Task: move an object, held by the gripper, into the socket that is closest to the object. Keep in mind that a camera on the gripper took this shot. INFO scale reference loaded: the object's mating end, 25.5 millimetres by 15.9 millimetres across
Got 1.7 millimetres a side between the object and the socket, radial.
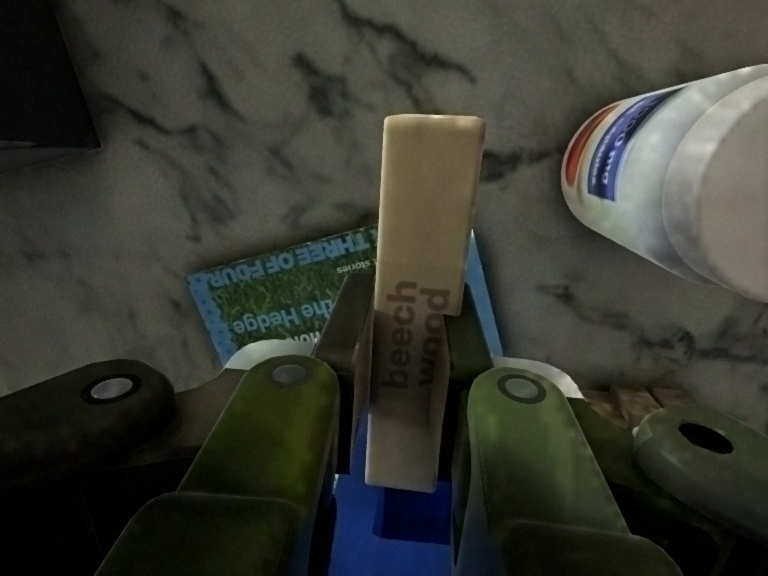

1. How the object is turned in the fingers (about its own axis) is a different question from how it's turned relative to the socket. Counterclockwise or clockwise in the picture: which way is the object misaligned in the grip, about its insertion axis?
clockwise

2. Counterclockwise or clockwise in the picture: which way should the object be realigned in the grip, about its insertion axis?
counterclockwise

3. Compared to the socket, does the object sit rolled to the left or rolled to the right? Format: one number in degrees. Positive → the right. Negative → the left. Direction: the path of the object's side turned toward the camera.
-2

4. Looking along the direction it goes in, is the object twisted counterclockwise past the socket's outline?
No.

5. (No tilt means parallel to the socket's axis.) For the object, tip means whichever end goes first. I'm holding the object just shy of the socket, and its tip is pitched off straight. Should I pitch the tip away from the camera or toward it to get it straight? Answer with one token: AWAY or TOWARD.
TOWARD

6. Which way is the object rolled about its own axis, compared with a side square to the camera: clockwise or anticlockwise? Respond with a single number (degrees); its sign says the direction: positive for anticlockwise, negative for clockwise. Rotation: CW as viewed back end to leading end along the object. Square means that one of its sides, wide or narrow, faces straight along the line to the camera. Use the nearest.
-3

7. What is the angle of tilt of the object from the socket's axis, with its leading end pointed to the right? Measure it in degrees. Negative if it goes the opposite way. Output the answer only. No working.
-1
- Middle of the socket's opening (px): (418, 492)
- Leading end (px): (405, 449)
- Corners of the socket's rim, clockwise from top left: (385, 451), (455, 457), (460, 546), (371, 536)
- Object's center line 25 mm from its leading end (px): (410, 358)
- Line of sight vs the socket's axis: 48 degrees
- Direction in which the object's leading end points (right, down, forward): [-0.03, 0.92, 0.38]
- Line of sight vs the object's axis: 48 degrees
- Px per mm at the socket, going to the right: 4.1
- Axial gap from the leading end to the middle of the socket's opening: 12 mm
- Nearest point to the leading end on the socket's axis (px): (420, 450)
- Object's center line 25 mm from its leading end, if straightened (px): (409, 354)
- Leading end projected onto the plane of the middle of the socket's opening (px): (403, 491)
